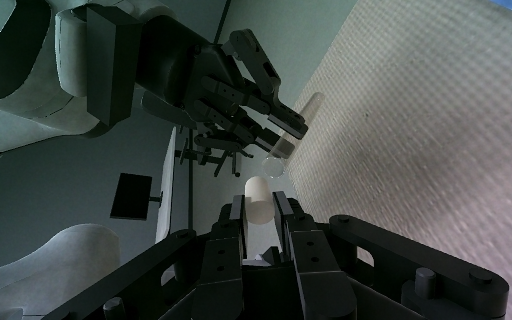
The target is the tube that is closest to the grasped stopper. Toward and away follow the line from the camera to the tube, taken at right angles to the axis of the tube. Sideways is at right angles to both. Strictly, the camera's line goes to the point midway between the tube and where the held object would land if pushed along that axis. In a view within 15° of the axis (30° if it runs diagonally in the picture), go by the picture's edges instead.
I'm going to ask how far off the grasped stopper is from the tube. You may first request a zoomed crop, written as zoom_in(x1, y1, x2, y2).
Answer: zoom_in(210, 130, 330, 250)
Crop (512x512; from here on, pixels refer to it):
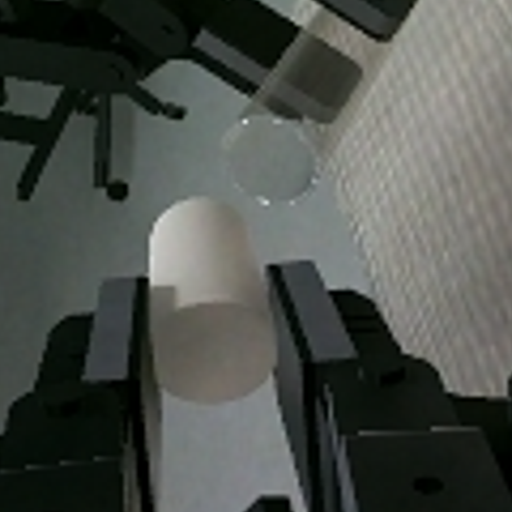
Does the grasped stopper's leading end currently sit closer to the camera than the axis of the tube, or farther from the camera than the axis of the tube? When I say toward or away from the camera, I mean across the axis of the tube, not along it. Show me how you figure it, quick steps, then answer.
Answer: Leading end at (200,236), tube at (269,163)
Gap along the axis ≈ 33.5 mm
Pushed straight in, it lands at (267,137)
Its miss has a component of 21.1 px closer to the camera
Scale that way ≈ 4.22 px/mm
Offset = 21.1 / 4.22 = 5.0 mm
So: closer
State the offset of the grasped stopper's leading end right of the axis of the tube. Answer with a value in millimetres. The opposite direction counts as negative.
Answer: -2.9
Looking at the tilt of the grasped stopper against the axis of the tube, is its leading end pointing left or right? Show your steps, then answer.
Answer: Leading end at (200,236)
30 mm back along its center line: (212,356)
If it were straight, that would be at (120,353)
The difference has a component of 77.7 px right
At about 7.07 px/mm, that's 77.7 / 7.07 = 11.0 mm
Its back end leans asin(11.0 / 30) = 22° that way, so its leading end points left
So: left
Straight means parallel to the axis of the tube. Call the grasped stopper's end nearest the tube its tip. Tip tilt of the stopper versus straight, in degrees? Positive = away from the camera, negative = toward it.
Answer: +15°
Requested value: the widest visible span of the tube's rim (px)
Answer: 92
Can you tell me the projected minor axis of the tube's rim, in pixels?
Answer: 73
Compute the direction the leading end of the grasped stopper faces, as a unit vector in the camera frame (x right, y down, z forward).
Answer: [-0.06, -0.47, 0.88]
